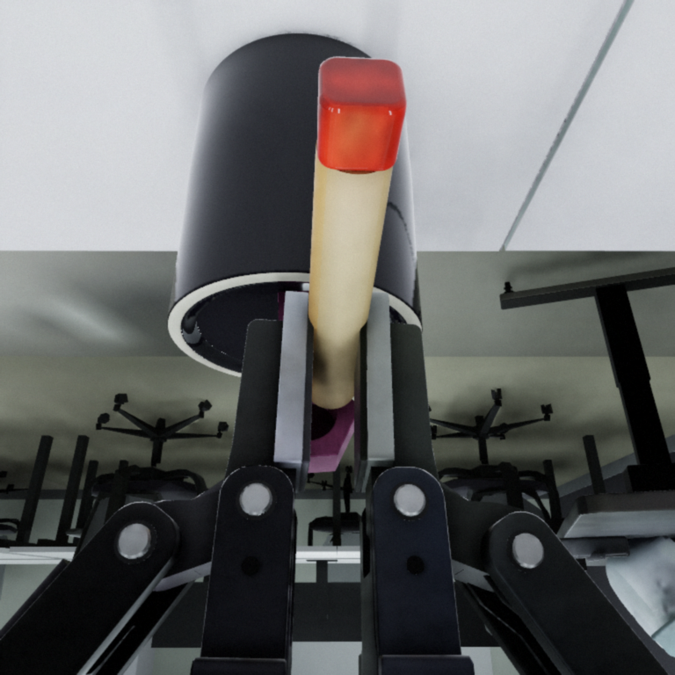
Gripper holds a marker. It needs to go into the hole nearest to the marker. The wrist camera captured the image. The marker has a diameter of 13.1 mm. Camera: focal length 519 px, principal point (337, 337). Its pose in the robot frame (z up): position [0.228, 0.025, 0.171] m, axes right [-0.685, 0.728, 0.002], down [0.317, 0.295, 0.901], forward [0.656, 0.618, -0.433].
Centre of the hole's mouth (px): (308, 411)
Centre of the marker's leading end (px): (330, 385)
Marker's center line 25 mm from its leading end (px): (336, 334)
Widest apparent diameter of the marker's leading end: 51 px
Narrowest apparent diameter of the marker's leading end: 46 px
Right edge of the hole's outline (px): (337, 411)
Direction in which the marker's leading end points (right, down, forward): [-0.06, 0.52, 0.86]
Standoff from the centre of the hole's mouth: 1 mm
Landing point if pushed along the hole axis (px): (330, 386)
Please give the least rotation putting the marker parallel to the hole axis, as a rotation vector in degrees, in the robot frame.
[-4, 4, 1]
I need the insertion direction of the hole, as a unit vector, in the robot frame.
[0.75, 0.66, 0.00]
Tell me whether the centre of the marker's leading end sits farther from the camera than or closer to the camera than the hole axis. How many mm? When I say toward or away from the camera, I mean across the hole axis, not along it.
7 mm farther
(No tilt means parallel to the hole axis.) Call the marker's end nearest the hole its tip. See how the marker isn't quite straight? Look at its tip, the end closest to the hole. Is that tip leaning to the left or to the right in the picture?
Left
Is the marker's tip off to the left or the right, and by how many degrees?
The left, 2°
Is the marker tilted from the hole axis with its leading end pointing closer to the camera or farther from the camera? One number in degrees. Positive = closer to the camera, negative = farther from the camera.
5
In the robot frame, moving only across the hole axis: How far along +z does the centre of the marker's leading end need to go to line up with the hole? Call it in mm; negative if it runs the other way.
7
